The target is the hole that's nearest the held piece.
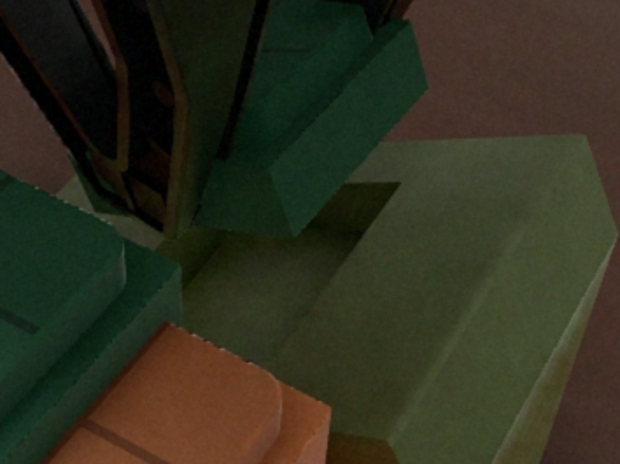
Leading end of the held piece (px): [261, 150]
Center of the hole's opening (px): [236, 263]
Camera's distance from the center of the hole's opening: 16.5 cm
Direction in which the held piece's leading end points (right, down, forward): [0.31, 0.78, 0.55]
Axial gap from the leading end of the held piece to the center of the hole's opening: 0.016 m
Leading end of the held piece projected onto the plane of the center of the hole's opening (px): [310, 247]

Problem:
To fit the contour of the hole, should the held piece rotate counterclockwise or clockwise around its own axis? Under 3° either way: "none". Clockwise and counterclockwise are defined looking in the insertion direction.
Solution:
none

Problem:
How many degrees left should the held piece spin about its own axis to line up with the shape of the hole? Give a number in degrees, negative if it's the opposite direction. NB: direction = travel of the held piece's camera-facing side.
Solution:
-1

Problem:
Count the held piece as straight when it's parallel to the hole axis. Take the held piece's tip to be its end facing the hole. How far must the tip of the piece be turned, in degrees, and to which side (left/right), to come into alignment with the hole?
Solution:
6 degrees, right

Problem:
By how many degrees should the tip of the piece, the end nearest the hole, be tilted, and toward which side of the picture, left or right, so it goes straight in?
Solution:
6° to the right

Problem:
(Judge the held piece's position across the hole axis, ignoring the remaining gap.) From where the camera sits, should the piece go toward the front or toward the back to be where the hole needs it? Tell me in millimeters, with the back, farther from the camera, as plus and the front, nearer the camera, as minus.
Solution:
+5 mm

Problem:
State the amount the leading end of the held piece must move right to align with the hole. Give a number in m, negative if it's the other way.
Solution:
-0.009

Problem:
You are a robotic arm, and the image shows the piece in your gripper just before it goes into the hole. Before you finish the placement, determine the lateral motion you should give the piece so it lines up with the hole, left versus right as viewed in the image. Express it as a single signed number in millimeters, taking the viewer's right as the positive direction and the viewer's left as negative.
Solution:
-9 mm

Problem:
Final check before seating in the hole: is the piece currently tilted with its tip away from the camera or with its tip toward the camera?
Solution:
It is tilted with its tip 2° away from the camera.

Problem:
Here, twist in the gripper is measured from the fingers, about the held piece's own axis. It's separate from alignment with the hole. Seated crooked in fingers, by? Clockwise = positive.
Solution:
-9°

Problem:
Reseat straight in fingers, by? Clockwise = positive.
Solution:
+9°
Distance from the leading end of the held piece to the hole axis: 0.011 m
